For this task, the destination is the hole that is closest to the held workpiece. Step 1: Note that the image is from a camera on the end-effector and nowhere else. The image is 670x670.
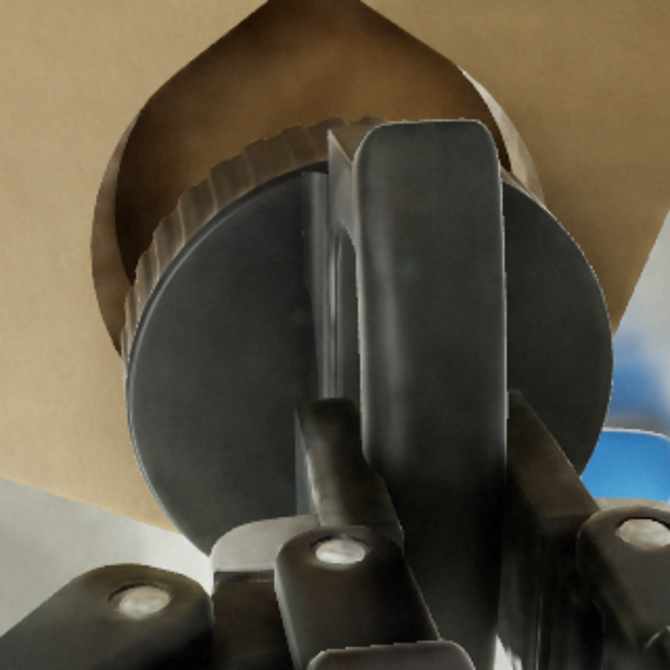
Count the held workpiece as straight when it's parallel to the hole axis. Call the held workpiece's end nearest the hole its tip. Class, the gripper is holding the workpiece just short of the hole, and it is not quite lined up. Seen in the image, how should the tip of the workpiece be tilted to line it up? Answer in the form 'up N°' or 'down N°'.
down 5°

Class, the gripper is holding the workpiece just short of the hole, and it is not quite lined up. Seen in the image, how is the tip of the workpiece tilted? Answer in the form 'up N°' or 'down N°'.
up 5°

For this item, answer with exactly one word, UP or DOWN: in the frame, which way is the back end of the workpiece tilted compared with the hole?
DOWN

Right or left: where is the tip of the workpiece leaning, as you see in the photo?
left

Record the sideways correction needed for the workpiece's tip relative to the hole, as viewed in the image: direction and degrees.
Right, 7°

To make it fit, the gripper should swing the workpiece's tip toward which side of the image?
Right

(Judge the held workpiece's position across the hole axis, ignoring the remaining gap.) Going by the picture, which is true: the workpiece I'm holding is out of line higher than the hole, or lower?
lower

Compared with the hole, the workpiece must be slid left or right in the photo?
Left

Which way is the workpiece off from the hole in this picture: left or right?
right

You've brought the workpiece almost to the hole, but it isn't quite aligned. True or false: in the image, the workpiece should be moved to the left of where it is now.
True
